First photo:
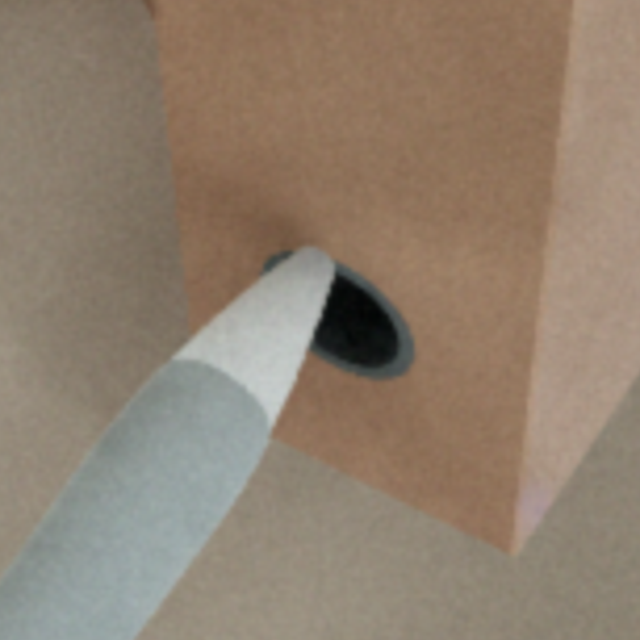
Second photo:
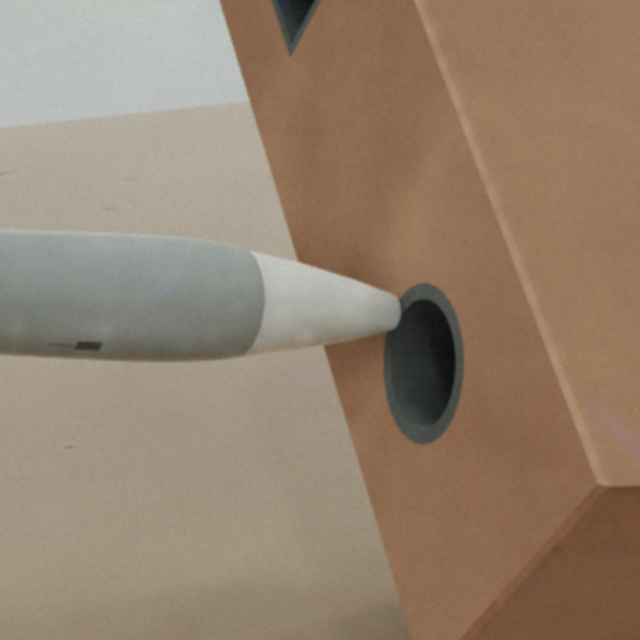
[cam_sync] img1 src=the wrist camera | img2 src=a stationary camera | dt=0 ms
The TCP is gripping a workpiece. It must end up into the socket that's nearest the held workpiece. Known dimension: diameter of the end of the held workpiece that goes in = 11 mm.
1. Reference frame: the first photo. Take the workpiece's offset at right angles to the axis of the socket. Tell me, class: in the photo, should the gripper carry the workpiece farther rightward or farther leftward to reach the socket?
It should carry it farther rightward.
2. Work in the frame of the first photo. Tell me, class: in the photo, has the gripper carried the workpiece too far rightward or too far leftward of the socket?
It has carried it too far leftward.
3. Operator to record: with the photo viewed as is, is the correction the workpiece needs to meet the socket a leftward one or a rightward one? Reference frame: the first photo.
Rightward
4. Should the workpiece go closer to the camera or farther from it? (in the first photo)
Farther
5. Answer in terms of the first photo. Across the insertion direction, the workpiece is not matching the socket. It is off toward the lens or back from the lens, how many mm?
Toward the lens, 5.7 mm.
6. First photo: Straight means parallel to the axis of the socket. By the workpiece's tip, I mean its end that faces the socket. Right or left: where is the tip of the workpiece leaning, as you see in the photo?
left
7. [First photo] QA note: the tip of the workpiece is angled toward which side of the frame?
Left
